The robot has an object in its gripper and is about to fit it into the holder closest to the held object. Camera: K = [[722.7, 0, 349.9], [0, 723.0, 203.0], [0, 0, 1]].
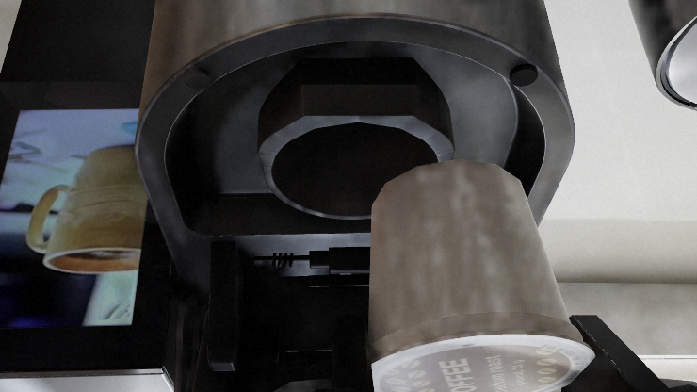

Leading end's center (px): (447, 199)
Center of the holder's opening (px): (355, 172)
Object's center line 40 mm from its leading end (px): (471, 358)
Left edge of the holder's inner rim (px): (273, 180)
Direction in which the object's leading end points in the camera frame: [-0.07, -0.86, 0.50]
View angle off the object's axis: 60°
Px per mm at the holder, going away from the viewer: 2.1
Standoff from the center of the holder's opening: 19.7 mm
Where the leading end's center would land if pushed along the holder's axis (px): (438, 135)
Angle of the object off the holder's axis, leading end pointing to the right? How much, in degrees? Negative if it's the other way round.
-1
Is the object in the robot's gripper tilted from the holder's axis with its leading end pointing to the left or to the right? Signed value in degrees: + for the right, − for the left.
-1
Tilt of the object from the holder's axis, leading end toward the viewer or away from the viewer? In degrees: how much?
Toward, 2°
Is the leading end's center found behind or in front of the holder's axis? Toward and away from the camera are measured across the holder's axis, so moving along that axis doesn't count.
In front
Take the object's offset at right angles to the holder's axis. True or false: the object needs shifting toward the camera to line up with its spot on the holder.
False
